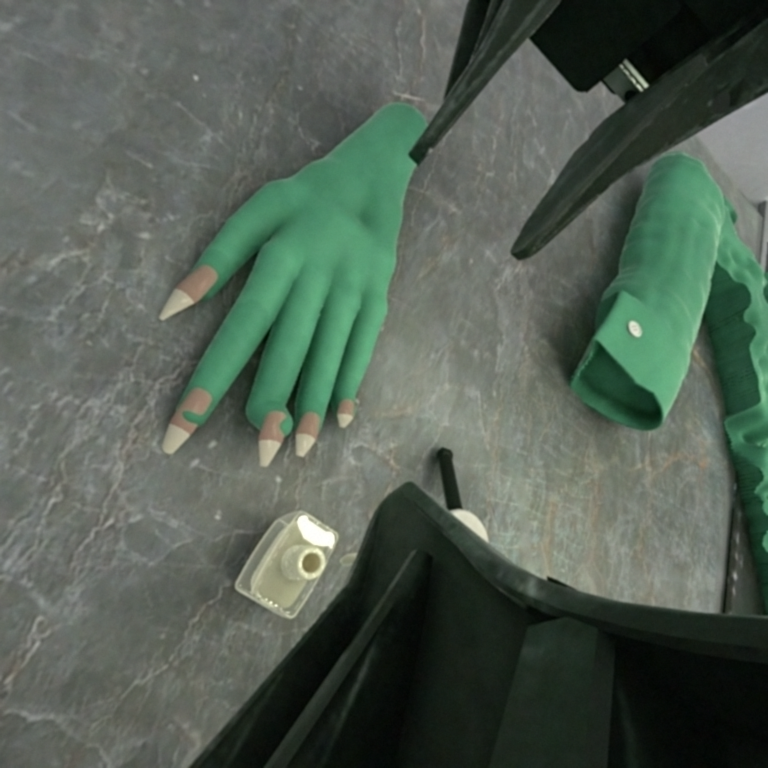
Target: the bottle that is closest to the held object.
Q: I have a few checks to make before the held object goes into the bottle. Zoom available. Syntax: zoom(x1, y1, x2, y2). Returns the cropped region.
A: zoom(270, 520, 370, 620)
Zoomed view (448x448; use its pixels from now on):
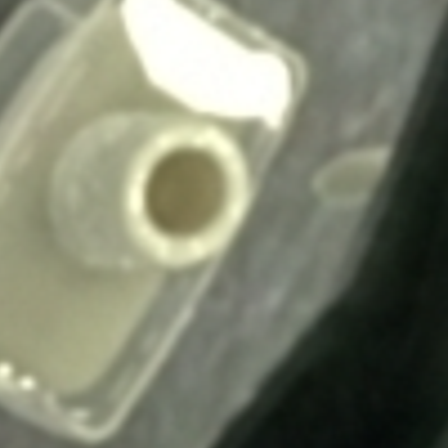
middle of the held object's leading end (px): [328, 181]
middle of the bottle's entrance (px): [185, 191]
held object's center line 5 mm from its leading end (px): [363, 176]
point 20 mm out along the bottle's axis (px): [293, 191]
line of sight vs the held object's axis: 29°
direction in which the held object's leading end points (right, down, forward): [-0.55, 0.34, 0.77]
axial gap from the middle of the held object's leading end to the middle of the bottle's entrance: 22.1 mm
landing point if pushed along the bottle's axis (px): [206, 183]
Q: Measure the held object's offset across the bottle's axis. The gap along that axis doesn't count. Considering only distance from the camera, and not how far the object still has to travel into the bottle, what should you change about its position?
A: Move it closer to the camera
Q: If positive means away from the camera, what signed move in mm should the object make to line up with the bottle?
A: -1.8 mm
